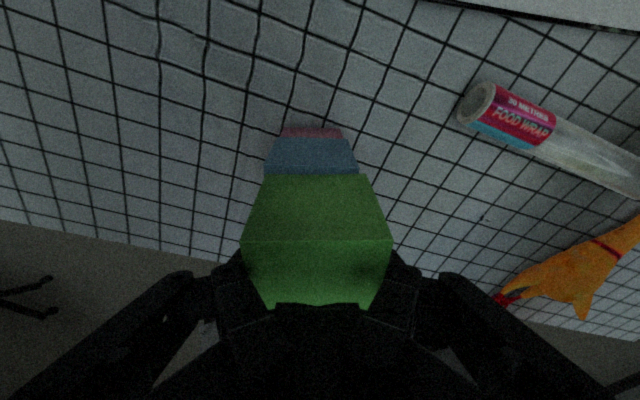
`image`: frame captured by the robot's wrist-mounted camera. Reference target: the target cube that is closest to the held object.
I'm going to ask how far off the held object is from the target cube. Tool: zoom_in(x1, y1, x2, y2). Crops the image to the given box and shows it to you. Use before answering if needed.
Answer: zoom_in(190, 140, 400, 350)
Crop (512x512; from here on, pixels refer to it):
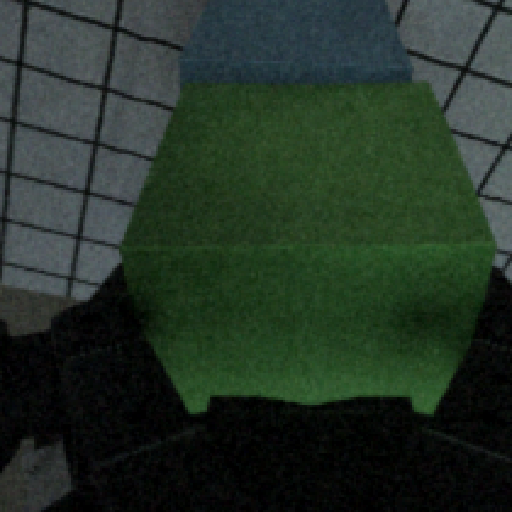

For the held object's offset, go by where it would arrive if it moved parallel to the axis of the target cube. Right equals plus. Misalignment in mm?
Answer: 4.8 mm

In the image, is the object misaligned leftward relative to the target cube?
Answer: No

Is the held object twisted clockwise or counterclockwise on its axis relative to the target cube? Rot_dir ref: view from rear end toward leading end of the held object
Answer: counterclockwise

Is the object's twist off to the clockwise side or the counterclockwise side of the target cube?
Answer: counterclockwise

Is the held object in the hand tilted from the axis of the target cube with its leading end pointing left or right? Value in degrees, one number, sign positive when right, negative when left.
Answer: -0.4

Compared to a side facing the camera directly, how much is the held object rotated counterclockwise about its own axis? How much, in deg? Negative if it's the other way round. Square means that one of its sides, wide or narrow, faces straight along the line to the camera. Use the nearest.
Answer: -0.5

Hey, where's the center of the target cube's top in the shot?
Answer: [293, 165]

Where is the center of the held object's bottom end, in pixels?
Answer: [307, 177]

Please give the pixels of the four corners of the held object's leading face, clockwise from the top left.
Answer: [183, 80], [429, 79], [407, 254], [207, 257]

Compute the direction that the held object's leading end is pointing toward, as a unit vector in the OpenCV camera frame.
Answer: [-0.02, -0.54, 0.84]

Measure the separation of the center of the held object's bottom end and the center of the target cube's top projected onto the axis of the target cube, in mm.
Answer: 2.1

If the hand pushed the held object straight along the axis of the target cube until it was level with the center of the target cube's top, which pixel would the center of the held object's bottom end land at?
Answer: [307, 173]
